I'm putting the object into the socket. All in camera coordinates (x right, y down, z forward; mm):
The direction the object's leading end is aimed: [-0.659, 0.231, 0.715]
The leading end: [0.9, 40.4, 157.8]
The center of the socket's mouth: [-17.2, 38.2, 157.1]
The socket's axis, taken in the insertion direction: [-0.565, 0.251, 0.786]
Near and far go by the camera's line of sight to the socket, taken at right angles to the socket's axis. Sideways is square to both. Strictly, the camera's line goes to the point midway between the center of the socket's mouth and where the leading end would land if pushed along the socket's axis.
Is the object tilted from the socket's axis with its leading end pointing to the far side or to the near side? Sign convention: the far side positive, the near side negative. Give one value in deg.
-7

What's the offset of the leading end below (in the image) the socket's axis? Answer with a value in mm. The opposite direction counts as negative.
4

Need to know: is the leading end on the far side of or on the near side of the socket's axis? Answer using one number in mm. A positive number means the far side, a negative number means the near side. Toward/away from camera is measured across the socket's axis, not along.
15

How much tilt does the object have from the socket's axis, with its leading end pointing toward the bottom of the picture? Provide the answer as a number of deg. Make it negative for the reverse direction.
-1
